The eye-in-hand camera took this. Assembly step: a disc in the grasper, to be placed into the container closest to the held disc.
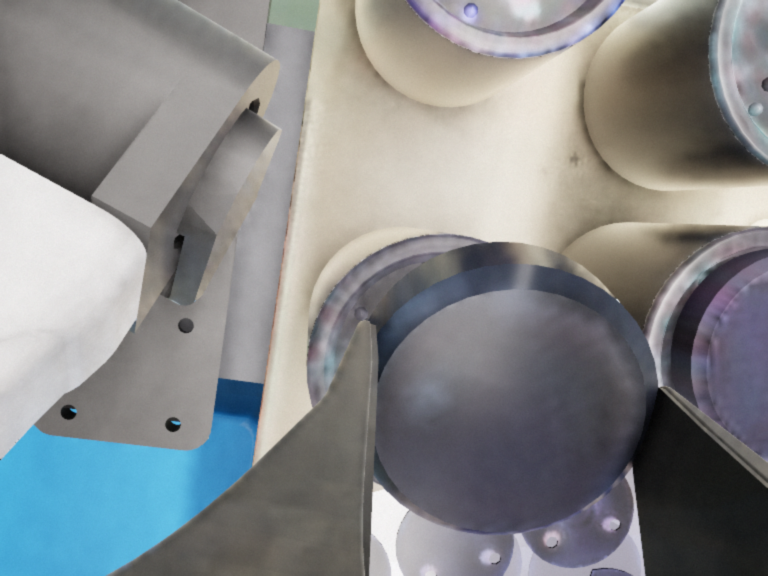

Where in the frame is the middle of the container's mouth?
(442, 369)
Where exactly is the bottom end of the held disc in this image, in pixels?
(493, 375)
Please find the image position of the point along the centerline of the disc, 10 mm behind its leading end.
(501, 398)
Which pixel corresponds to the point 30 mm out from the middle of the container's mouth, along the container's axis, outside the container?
(465, 397)
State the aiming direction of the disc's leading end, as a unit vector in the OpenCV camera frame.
[-0.02, -0.34, 0.94]
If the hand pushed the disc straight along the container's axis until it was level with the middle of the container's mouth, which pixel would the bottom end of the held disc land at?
(454, 340)
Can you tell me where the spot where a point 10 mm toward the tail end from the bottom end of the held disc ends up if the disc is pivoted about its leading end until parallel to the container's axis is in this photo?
(506, 387)
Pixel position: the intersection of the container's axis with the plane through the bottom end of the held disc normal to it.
(477, 412)
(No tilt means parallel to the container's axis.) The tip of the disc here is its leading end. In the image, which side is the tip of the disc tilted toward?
Right
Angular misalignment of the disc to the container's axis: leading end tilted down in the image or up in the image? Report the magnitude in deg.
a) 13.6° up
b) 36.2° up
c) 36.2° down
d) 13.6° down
a
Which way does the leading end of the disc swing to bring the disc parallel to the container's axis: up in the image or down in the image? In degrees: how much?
13.6° down
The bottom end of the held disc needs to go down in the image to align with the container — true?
yes
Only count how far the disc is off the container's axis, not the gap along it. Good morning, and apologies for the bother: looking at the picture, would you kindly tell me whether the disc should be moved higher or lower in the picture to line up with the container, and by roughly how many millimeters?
Lower, by 7.8 mm
